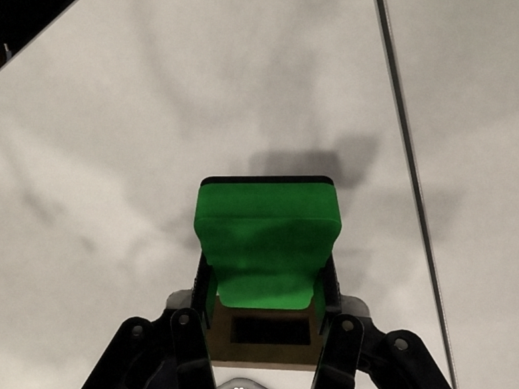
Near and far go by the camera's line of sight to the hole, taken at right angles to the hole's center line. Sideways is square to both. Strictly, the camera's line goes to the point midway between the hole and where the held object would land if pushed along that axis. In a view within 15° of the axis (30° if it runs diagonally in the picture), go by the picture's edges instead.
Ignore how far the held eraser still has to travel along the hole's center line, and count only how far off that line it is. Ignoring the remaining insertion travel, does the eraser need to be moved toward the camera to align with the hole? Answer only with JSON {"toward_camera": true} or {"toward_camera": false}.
{"toward_camera": true}
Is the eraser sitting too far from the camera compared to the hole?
Yes
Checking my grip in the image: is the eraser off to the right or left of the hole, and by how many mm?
Right, 8.2 mm
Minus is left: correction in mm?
-8.2 mm
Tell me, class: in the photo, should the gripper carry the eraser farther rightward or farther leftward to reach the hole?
It should carry it farther leftward.
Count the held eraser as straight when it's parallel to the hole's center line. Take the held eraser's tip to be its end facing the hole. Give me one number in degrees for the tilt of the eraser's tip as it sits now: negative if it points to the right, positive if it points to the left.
+9°
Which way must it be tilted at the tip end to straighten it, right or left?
right
